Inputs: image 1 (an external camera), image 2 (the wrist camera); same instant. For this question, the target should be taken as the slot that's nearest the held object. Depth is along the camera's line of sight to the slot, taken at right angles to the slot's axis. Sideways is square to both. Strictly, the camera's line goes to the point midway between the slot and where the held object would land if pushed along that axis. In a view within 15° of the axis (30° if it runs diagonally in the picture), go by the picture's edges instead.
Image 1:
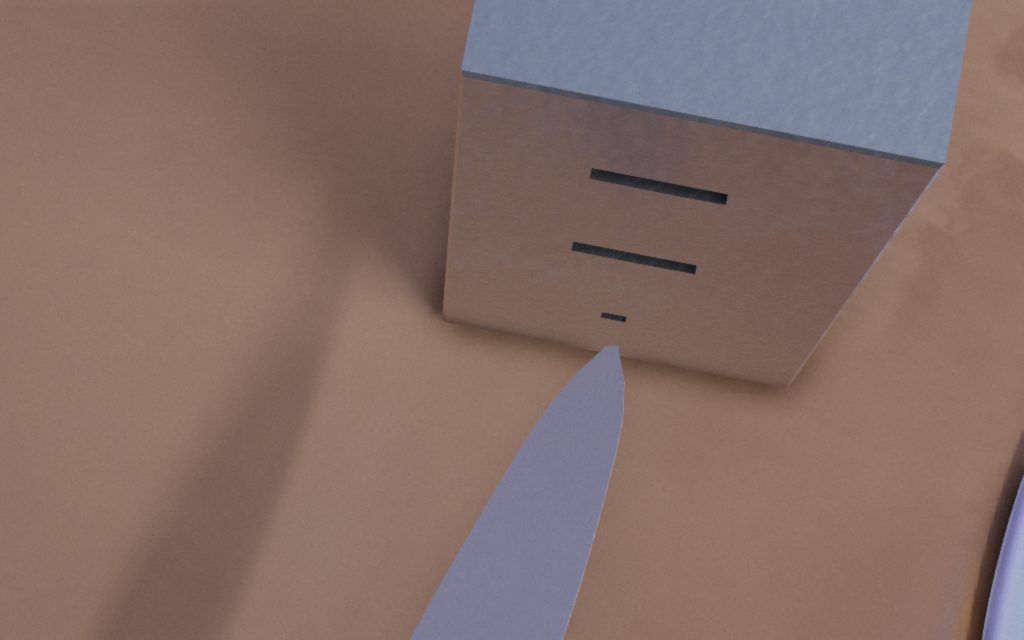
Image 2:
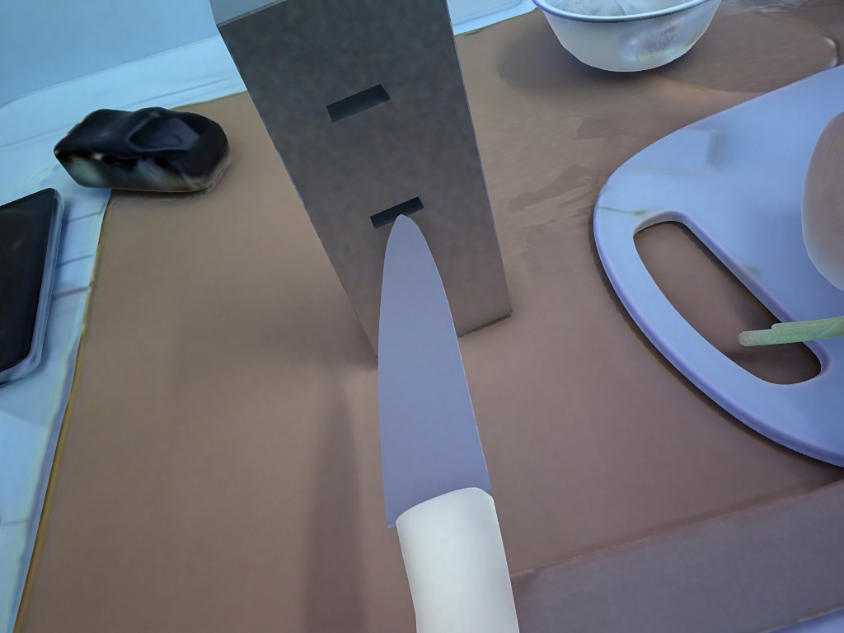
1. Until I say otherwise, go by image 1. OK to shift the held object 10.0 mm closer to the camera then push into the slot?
No. That move goes the wrong way. Tilt the held object's tail end 12° right and 3° farther from the camera, pivoting on its leading end. Roll it 9° clockwise, as seen from its tail end. Shift the held object 10.0 mm farther from the camera. Then push it straight in.
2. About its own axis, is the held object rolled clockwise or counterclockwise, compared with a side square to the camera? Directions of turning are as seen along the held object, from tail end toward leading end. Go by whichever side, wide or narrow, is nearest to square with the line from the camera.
Counterclockwise
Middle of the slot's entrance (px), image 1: (634, 258)
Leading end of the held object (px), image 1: (614, 345)
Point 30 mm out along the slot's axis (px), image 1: (597, 456)
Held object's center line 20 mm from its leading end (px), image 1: (561, 472)
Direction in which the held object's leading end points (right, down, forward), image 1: [0.39, -0.89, 0.25]
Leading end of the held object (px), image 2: (400, 215)
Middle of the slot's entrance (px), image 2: (397, 212)
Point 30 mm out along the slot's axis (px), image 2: (425, 264)
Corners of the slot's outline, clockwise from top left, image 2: (369, 216), (420, 195), (424, 208), (374, 229)
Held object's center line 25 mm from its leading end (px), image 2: (407, 266)
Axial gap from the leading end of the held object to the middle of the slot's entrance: 15.6 mm
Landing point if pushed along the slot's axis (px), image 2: (386, 190)
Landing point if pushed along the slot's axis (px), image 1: (634, 241)
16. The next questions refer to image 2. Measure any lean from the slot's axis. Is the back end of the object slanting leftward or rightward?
It slants leftward.
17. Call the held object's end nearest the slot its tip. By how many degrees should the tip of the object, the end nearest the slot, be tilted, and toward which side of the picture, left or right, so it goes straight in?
12° to the left
